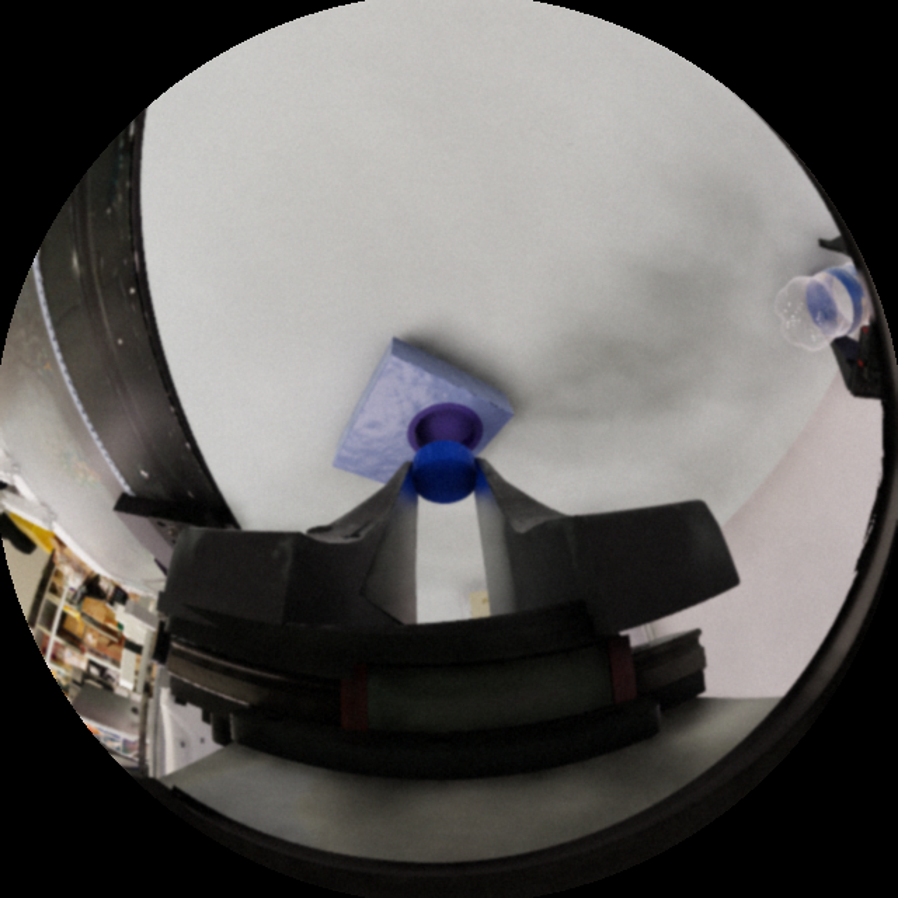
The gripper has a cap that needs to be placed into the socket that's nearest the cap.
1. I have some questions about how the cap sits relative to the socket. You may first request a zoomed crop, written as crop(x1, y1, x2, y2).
crop(350, 350, 500, 500)
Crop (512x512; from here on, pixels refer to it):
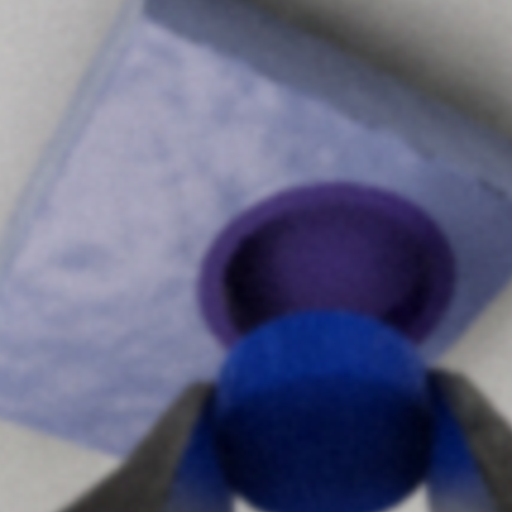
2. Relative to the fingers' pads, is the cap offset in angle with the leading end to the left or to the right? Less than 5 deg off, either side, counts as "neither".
neither
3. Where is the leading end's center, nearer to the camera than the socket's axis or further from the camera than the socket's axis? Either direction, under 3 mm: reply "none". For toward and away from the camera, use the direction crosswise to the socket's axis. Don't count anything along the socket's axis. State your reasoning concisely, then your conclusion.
Leading end at [323, 395], socket at [327, 289]
Gap along the axis ≈ 22.6 mm
Pushed straight in, it lands at [310, 291]
Its miss has a component of 0.3 px further from the camera
Scale that way ≈ 4.84 px/mm
Offset = 0.3 / 4.84 = 0.1 mm
So: none
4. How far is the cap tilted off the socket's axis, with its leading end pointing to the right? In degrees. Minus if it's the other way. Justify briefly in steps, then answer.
Leading end at [323, 395]
10 mm back along its center line: [325, 445]
If it were straight, that would be at [330, 448]
The difference has a component of 4.9 px to the left
At about 7.43 px/mm, that's 4.9 / 7.43 = 0.7 mm
Its back end leans asin(0.7 / 10) = 4° that way, so its leading end points to the right
So: 4
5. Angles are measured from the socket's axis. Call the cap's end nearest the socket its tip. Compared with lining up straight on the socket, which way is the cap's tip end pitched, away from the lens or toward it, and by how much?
Away from the lens, 4°
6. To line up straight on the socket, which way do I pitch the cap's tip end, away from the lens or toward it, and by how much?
Toward the lens, 4°
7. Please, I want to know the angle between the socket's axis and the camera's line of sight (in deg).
41 deg
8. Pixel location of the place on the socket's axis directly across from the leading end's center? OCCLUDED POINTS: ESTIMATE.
[342, 392]
